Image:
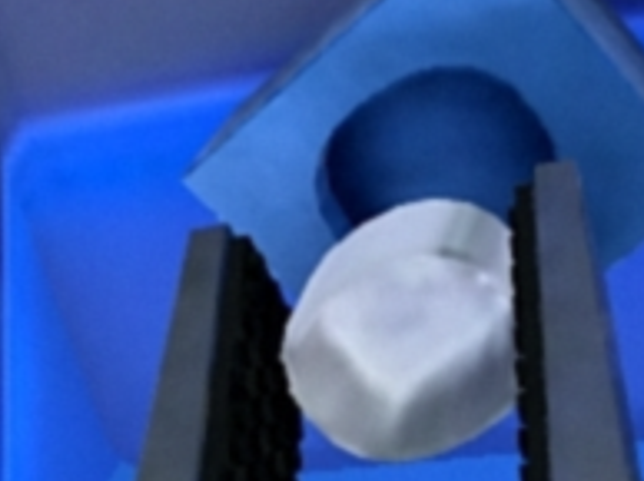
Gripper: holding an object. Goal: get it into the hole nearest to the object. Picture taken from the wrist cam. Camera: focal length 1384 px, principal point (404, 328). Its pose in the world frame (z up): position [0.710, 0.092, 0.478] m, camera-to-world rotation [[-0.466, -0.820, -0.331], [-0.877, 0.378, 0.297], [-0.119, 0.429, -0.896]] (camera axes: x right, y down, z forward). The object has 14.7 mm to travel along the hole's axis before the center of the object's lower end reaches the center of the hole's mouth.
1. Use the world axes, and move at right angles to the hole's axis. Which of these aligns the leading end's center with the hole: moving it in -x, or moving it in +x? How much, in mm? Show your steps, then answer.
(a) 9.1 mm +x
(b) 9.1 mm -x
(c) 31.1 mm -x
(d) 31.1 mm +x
Move right ≈ -2.8 mm, along [-0.67, -0.74, 0.00]
Move away from the camera ≈ -9.7 mm, along [-0.74, 0.67, 0.00]
x: -2.8 × -0.67 + -9.7 × -0.74 = 9.1 mm
So: a

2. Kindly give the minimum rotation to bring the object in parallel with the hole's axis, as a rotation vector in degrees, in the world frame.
[1, 0, 0]

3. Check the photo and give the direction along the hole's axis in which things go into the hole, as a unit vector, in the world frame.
[0.00, 0.00, -1.00]

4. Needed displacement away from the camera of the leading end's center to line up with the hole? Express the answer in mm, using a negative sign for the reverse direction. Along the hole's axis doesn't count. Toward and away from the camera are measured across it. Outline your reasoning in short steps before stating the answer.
Leading end at (423, 303), hole at (434, 179)
Gap along the axis ≈ 14.7 mm
Pushed straight in, it lands at (436, 255)
Its miss has a component of 72.6 px away from the camera
Scale that way ≈ 7.45 px/mm
Offset = 72.6 / 7.45 = 9.7 mm
So: -9.7

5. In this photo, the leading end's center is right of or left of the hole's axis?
right
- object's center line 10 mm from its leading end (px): (412, 341)
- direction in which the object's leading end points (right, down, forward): [0.13, -0.43, 0.89]
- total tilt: 1 degree
